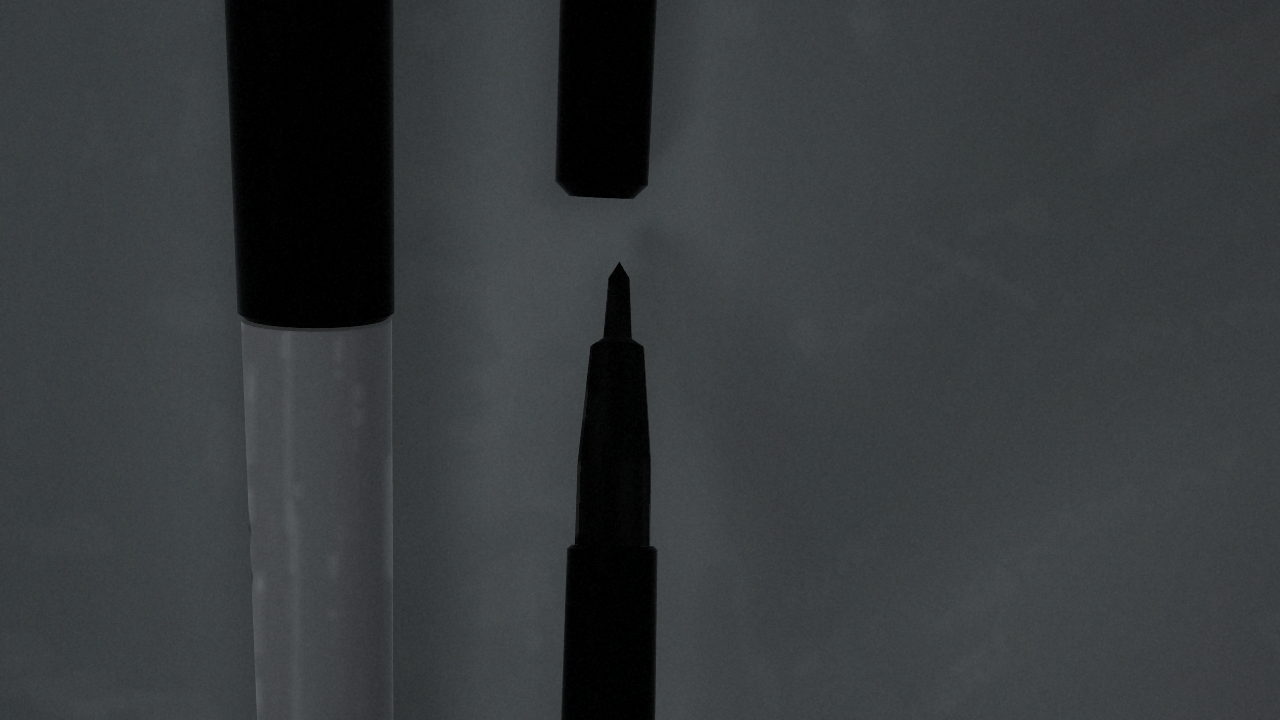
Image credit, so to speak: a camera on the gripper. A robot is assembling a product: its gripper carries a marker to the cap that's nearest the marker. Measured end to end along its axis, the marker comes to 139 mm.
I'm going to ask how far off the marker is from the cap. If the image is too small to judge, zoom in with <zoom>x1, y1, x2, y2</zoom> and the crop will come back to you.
<zoom>420, 150, 810, 540</zoom>
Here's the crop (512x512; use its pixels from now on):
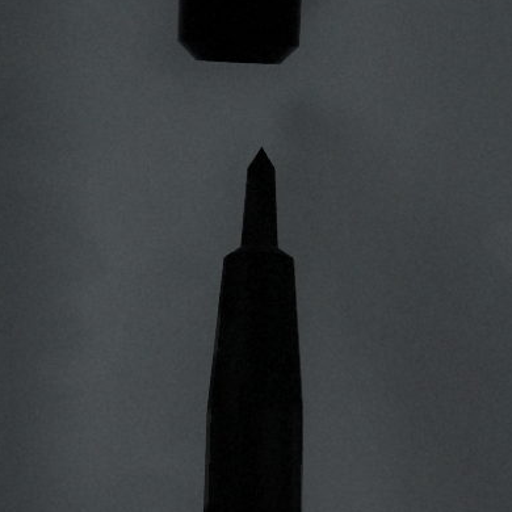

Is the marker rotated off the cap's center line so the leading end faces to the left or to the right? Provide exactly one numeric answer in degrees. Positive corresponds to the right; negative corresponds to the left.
-1

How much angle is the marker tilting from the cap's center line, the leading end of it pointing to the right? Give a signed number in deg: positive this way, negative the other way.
-1

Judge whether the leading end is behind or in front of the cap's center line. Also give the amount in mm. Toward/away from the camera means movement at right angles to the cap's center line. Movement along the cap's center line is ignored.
Hard to tell from this view: somewhere between 7.0 mm in front and 13.0 mm behind. A closer look or another angle would help.

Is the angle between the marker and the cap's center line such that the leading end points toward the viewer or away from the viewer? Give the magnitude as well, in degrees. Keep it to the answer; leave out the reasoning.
Away, 24°

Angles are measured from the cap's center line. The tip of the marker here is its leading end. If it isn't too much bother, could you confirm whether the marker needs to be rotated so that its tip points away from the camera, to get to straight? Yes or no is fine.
No

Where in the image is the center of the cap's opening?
[237, 61]

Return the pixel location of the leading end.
[261, 146]

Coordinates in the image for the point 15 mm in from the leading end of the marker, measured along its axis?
[257, 317]

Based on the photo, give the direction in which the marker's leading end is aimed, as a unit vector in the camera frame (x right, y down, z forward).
[0.02, -0.98, 0.21]

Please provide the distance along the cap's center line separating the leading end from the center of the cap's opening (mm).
7.2 mm

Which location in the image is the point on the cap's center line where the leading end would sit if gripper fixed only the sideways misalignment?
[234, 147]

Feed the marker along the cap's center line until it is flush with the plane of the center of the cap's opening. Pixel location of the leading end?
[265, 62]

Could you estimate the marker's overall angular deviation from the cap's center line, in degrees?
24°
